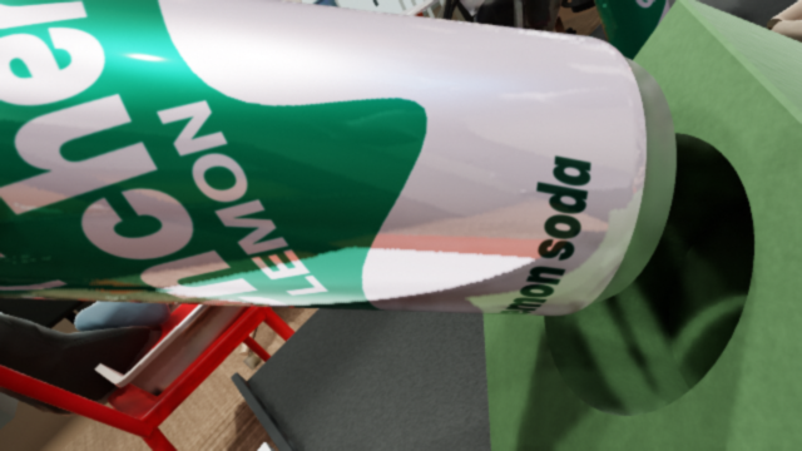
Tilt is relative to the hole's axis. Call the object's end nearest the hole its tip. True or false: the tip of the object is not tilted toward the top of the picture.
False

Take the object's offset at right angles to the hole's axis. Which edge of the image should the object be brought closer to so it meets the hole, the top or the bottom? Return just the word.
bottom

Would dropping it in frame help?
Yes
